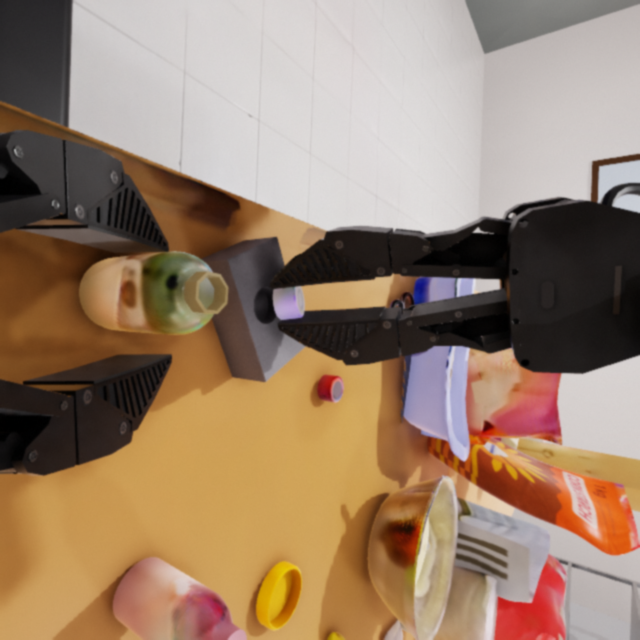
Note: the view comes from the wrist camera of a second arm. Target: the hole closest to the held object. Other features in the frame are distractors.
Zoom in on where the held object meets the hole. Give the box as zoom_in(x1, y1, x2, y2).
zoom_in(220, 230, 320, 330)
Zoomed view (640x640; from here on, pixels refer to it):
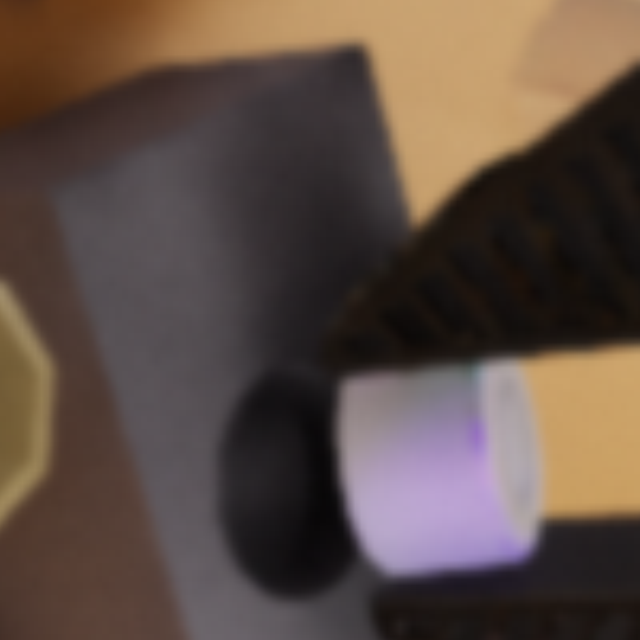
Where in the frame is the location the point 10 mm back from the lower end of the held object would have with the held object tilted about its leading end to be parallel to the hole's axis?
(450, 464)
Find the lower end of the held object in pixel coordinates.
(372, 463)
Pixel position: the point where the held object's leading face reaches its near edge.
(335, 457)
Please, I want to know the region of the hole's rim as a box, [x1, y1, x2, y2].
[216, 364, 374, 601]
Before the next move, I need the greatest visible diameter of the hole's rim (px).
237
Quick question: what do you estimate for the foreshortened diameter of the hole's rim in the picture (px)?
158
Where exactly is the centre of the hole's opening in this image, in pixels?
(298, 483)
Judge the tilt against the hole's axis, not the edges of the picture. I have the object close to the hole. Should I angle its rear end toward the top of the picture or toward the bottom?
Bottom
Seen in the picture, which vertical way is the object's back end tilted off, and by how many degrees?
Up, 7.2°
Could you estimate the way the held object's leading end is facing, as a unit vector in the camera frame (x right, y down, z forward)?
[-0.97, 0.11, 0.21]
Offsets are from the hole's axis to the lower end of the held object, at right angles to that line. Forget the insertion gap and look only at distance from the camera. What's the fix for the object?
Move it toward the camera.
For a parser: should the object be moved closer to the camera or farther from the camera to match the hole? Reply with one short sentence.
It should be moved closer to the camera.
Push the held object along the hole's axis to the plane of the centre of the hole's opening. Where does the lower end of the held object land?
(334, 463)
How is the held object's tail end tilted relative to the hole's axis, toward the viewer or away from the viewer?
Away
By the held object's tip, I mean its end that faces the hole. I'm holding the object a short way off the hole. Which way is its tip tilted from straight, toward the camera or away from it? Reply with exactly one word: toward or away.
toward
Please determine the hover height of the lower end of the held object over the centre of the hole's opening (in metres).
0.0050
